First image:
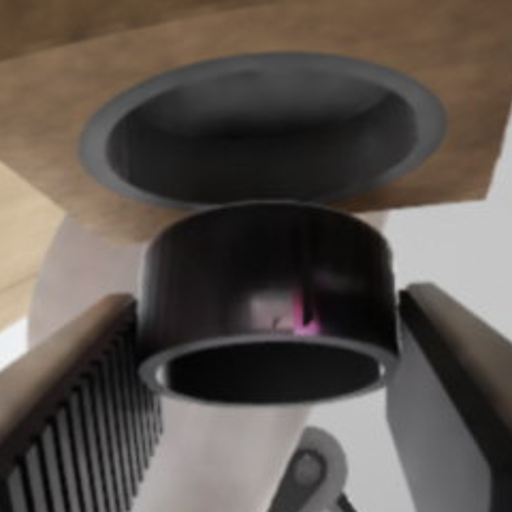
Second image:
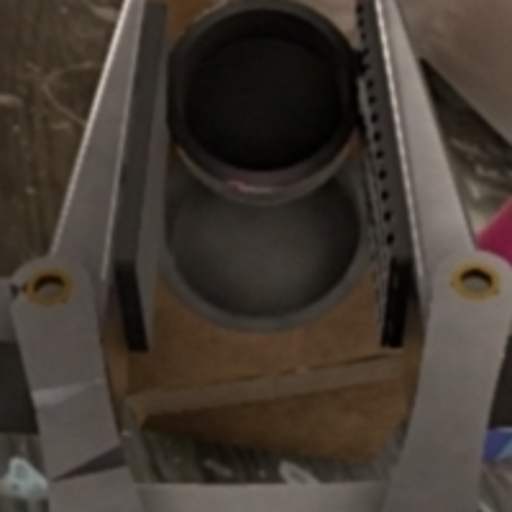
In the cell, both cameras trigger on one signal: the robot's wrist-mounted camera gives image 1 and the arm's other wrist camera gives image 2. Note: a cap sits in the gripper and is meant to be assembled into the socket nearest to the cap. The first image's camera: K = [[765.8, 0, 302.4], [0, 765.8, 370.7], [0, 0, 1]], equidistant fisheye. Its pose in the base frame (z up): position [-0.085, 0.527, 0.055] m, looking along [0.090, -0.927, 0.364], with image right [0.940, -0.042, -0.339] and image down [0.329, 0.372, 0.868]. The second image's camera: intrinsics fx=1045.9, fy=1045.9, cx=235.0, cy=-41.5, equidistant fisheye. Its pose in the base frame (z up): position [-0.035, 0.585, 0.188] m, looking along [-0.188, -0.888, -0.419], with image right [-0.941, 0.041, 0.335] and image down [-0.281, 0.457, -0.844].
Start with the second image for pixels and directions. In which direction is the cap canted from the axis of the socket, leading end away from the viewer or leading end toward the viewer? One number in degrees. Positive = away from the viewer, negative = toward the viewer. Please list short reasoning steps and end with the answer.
If it were straight, the cap would be seen about 24° from end-on
It's seen about 16° from end-on
Its rear end leans 24 - 16 = 8° toward the viewer, so its leading end points away from the viewer
Answer: 8

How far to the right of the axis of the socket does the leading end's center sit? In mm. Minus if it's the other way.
4.1

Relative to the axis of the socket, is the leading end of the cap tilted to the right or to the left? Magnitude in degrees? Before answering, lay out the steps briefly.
Leading end at [263, 115]
10 mm back along its center line: [262, 100]
If it were straight, that would be at [259, 93]
The difference has a component of 1.6 px to the right
At about 5.5 px/mm, that's 1.6 / 5.5 = 0.3 mm
Its rear end leans asin(0.3 / 10) = 2° that way, so its leading end points to the left
Answer: left, 2°

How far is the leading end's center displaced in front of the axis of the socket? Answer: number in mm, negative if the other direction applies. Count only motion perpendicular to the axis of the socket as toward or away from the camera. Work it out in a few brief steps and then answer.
The second image: leading end at [263, 115], socket at [262, 222]
The first image: leading end at [267, 257], socket at [263, 149]
Let g be the gap along the axis, d the offset away from the second image's camera, and s the offset to the right in the second image
s ≈ 4.1 mm
In the second image it looks 19.7 mm out along the axis: 0.32 g + 0.95 d - 0.03 s = 19.7
In the first image it looks 15.1 mm out along the axis: 0.91 g + 0.41 d + 0.07 s = 15.1
Solving: g = 8.1 mm, d = 18.1 mm
Answer: -18.1
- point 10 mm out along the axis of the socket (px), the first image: [270, 227]
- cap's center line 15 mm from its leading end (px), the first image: [269, 360]
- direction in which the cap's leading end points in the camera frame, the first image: [-0.04, -0.96, 0.28]
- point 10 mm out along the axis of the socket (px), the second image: [258, 204]
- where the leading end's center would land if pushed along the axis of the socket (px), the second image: [266, 132]
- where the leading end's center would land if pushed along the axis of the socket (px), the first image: [262, 204]
